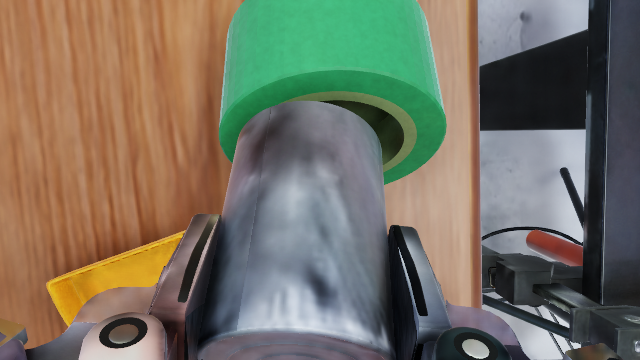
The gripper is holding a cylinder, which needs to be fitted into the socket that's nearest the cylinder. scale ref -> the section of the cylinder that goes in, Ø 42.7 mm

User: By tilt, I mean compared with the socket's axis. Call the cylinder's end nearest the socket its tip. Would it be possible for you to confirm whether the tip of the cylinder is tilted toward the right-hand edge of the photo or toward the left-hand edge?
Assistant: It is tilted toward the right-hand edge.
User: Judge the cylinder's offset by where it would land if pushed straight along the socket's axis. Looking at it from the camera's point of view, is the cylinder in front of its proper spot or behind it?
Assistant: front
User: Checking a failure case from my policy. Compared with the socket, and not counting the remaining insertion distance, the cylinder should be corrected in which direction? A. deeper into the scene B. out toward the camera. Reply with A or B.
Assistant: A
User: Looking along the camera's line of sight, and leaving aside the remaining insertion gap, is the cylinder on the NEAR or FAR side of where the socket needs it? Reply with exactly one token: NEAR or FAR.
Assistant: NEAR
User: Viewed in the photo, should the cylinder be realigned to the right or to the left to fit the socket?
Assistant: Right
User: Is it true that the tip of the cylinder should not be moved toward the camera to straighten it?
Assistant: No
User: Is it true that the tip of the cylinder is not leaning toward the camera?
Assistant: Yes
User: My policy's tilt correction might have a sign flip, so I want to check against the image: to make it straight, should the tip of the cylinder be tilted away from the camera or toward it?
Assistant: The tip should be tilted toward the camera.
